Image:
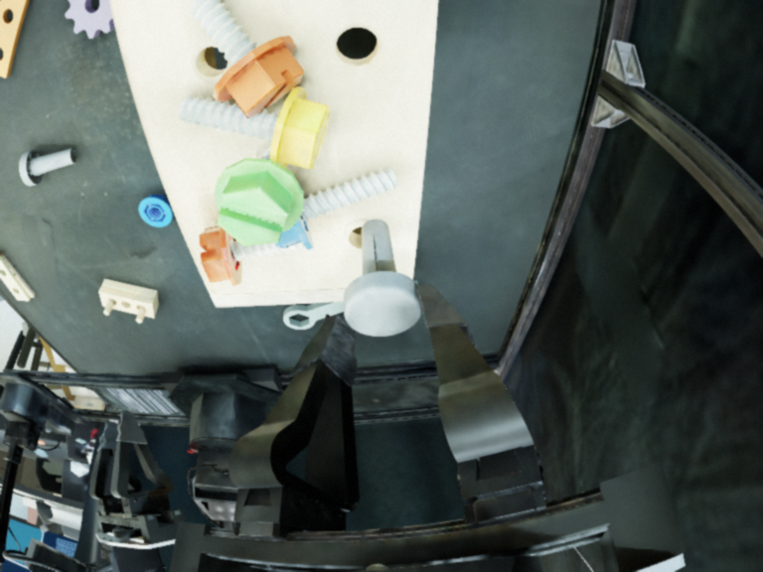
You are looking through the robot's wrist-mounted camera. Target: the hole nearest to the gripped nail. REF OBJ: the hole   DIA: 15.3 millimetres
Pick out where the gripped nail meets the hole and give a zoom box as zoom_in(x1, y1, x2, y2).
zoom_in(280, 180, 430, 330)
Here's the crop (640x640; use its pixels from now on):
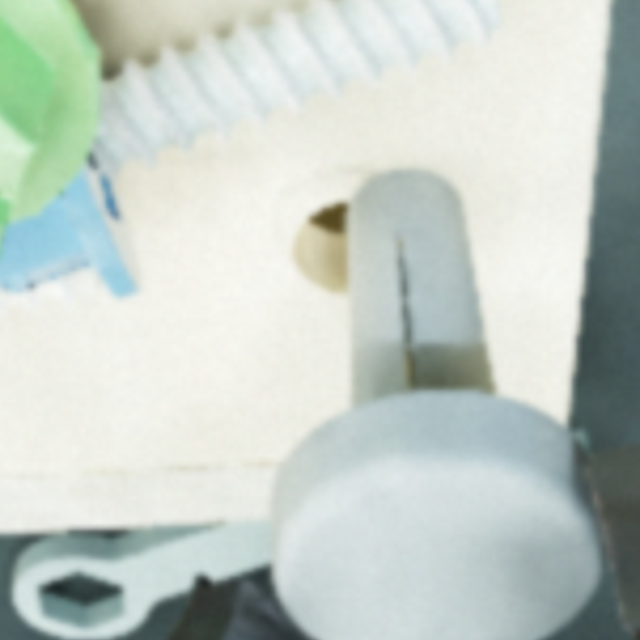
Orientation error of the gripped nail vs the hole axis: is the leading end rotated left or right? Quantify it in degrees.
0.4 degrees right
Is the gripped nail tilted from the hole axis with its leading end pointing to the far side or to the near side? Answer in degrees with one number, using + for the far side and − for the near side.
0.8
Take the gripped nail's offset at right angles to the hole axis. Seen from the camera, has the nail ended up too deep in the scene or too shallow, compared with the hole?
Too shallow
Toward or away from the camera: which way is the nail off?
Toward the camera
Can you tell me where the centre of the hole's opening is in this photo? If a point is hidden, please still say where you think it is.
(356, 248)
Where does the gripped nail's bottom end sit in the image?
(405, 212)
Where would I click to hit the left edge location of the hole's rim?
(292, 254)
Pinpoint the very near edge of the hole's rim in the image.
(351, 200)
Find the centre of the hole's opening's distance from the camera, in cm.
20.0 cm
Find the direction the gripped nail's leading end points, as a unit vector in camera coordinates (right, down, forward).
[-0.07, -0.74, 0.67]
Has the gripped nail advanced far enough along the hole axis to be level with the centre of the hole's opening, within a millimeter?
Yes
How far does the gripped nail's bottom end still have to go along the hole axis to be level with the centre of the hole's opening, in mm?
0.7 mm
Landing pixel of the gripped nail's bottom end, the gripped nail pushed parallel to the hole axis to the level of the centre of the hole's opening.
(404, 208)
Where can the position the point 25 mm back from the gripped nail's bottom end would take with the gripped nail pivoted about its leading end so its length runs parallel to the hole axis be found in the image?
(421, 362)
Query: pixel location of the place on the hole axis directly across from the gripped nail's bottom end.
(356, 252)
